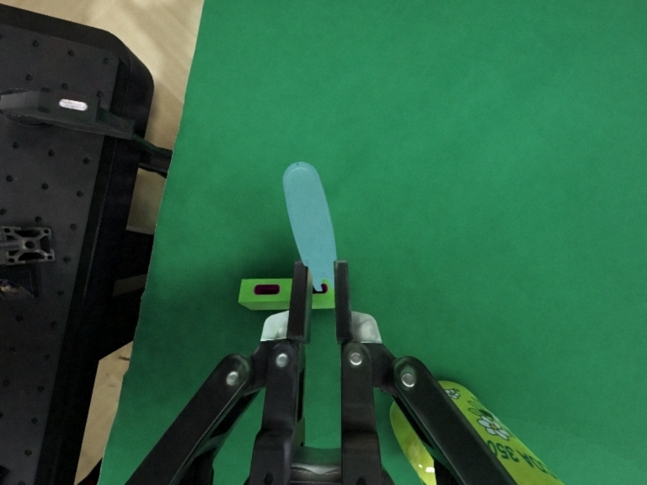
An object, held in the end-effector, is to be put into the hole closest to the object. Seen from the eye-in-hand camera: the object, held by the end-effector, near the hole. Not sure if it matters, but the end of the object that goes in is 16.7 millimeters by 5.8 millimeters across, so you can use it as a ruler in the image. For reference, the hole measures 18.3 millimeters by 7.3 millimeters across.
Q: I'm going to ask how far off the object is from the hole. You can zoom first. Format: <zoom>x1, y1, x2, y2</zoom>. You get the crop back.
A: <zoom>280, 240, 380, 340</zoom>
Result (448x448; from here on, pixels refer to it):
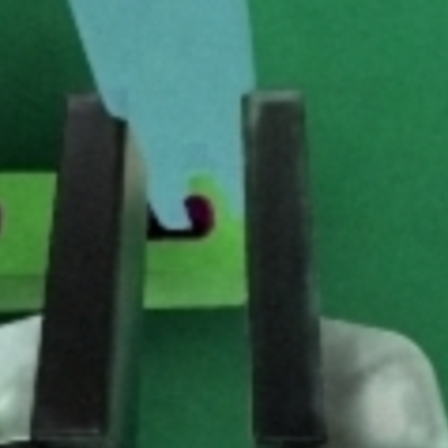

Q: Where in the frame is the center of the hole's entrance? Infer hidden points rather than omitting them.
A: [156, 217]

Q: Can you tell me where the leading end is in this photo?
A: [206, 205]

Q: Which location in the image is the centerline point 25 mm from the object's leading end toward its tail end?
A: [196, 160]

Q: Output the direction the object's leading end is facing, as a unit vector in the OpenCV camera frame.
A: [0.07, 0.44, 0.89]

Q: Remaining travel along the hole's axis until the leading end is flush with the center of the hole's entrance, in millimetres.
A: Can't tell exactly from nearly end-on: roughly 0 to 15 mm. A side view would settle it.

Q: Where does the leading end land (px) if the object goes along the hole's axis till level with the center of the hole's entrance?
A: [205, 221]

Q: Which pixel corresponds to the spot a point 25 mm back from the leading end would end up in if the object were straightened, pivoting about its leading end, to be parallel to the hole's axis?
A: [212, 157]

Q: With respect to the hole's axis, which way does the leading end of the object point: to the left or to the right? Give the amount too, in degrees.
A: right, 5°

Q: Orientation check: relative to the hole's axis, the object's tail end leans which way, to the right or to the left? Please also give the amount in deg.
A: left, 5°

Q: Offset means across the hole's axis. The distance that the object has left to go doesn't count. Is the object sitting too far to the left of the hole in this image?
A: No

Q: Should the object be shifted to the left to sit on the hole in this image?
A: Yes

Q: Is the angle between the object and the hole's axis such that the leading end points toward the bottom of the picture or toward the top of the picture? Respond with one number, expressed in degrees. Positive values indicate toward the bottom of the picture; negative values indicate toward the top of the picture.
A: -1

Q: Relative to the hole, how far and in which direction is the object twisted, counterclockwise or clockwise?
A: It's twisted 11° counterclockwise.

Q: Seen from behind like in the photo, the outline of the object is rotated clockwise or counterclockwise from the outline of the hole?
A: counterclockwise

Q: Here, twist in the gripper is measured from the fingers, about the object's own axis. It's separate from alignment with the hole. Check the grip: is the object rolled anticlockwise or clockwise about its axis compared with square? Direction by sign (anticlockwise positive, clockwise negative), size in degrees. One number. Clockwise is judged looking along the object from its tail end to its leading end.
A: 12
